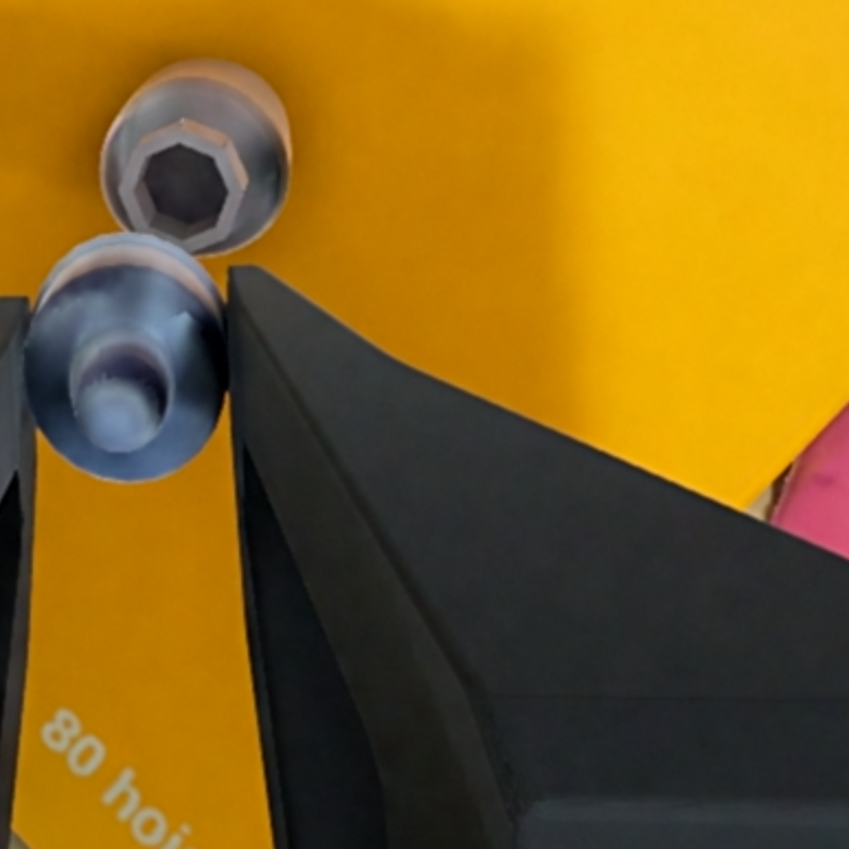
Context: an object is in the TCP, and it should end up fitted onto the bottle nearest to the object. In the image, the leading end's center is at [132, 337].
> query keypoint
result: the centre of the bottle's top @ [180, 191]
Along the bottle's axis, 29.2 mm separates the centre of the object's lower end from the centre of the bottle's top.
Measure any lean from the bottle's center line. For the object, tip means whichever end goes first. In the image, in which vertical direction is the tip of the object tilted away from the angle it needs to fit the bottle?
Down

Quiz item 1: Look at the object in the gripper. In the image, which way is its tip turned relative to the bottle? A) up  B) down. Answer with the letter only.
B
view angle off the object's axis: 12 deg
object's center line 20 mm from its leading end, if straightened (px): [93, 416]

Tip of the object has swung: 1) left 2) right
1

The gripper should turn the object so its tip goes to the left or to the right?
So the tip goes to the right.
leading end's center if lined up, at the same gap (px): [145, 252]
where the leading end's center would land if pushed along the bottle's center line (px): [170, 259]

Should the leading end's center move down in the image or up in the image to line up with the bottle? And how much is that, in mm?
up, 7.0 mm

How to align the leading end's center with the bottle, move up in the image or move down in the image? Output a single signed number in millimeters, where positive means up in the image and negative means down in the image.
7.0
